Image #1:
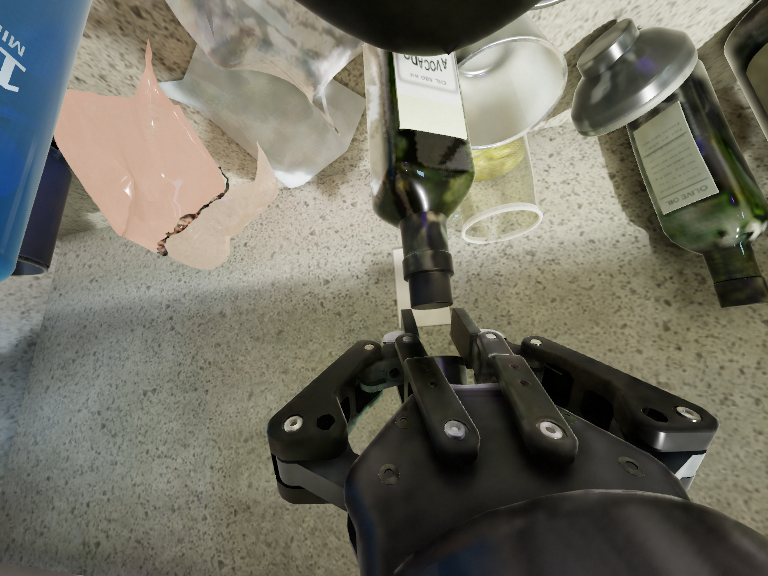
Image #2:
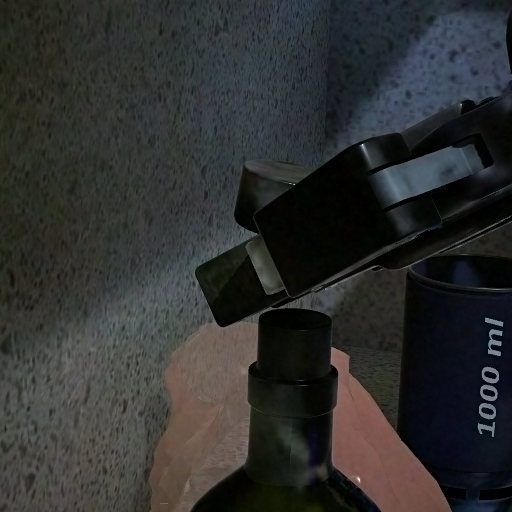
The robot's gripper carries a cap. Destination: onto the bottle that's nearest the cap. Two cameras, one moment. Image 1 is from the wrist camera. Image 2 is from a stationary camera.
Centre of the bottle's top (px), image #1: (431, 306)
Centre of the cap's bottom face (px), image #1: (437, 359)
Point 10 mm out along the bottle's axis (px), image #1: (433, 323)
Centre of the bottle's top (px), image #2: (295, 318)
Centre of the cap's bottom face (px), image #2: (277, 227)
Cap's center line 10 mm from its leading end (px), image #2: (284, 198)
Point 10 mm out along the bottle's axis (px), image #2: (296, 289)
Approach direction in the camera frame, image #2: [-0.03, 0.97, 0.24]
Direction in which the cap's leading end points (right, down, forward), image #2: [-0.19, 0.94, 0.28]
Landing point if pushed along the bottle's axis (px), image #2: (274, 315)
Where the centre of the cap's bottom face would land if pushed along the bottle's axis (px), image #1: (432, 308)

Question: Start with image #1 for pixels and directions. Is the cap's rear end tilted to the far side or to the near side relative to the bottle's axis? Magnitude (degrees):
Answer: 10 degrees to the near side

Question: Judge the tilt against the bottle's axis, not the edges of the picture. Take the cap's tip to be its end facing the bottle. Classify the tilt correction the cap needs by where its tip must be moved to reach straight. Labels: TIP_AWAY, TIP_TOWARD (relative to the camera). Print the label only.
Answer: TIP_TOWARD

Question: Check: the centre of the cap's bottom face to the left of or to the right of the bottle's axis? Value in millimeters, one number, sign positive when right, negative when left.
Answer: 0

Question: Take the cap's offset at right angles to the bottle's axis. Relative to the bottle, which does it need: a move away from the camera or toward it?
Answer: toward

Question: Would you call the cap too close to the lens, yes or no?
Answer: No

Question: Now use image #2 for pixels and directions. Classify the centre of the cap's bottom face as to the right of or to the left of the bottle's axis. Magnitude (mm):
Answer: 7 mm left
